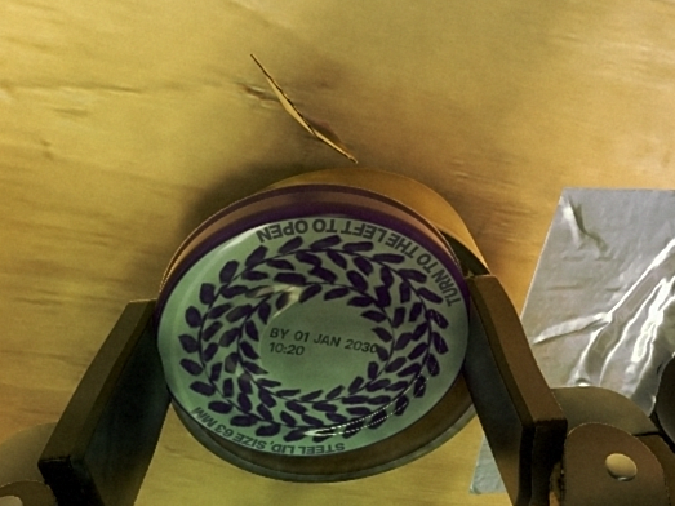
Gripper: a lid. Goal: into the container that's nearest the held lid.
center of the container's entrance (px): x=339, y=363
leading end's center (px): x=315, y=318
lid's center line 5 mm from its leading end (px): x=316, y=335
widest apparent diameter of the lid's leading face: 307 px
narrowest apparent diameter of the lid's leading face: 242 px
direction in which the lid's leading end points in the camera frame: [-0.08, -0.40, 0.91]
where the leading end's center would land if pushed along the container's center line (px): x=315, y=308

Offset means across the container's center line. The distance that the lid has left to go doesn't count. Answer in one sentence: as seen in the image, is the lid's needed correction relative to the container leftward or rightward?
Its needed correction is rightward.

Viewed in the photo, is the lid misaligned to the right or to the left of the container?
Left

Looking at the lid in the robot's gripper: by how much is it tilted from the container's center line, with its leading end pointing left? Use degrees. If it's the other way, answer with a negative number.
0

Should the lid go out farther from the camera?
Yes
